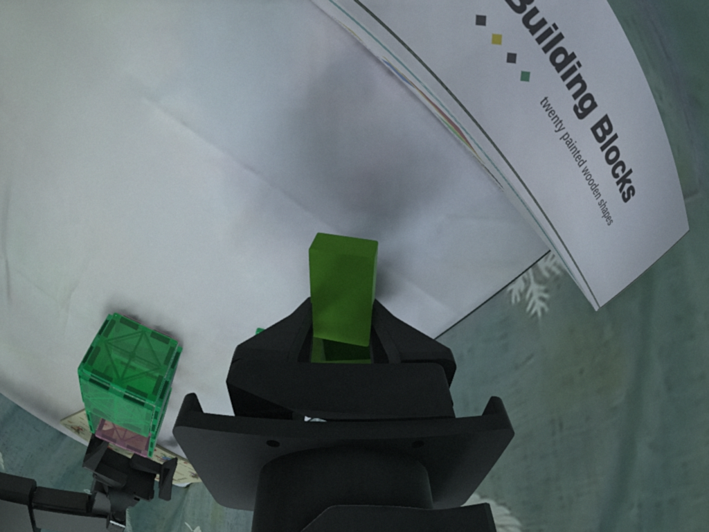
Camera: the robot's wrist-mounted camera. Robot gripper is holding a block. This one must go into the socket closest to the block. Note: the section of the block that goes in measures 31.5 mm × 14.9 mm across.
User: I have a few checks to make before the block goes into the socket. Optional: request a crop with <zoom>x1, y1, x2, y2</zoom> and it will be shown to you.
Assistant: <zoom>230, 210, 450, 430</zoom>
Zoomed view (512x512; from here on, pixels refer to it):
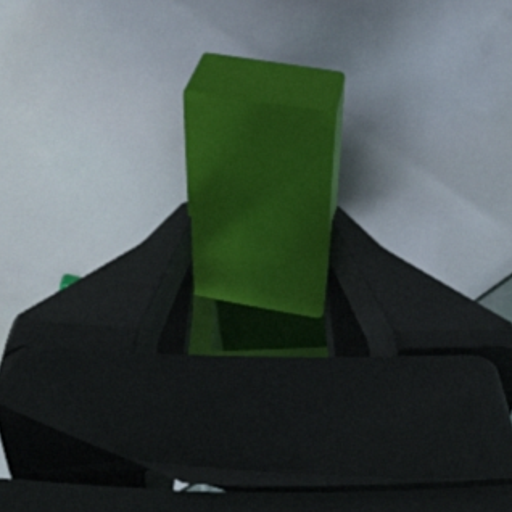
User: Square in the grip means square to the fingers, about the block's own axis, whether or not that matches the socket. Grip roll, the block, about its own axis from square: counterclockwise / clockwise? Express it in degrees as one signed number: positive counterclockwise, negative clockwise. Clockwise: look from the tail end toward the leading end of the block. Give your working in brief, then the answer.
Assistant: Across its leading end, its midline runs from (199, 272) to (326, 296)
Square in the fingers, that would run from (197, 282) to (327, 286)
So it's rolled about 12° clockwise
So: -12
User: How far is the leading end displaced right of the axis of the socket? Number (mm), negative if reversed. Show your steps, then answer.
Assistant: Leading end at (262, 284), socket at (281, 318)
Gap along the axis ≈ 24.1 mm
Pushed straight in, it lands at (268, 347)
Its miss has a component of 15.7 px left
Scale that way ≈ 3.83 px/mm
Offset = 15.7 / 3.83 = 4.1 mm
So: -4.1
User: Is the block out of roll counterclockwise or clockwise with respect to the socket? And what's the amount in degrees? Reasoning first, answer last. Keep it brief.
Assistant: Across its leading end, its midline runs from (199, 272) to (326, 296)
Matched to the socket, that would run from (197, 282) to (327, 286)
So it's rolled about 11° clockwise
So: clockwise, 11°
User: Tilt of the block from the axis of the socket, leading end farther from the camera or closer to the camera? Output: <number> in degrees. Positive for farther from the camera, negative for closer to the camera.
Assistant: +1
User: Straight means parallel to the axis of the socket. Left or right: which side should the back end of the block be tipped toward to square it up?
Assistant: Left
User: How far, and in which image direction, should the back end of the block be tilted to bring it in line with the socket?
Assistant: 6° to the left
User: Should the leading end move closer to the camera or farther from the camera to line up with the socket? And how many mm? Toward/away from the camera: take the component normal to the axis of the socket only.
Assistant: farther, 9.2 mm
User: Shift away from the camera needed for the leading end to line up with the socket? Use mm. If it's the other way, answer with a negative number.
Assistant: +9.2
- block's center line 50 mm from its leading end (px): (275, 114)
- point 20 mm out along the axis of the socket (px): (278, 267)
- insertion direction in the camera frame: [0.04, 0.80, 0.60]
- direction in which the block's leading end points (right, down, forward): [-0.07, 0.79, 0.61]
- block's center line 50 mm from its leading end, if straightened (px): (246, 112)
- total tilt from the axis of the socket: 7°
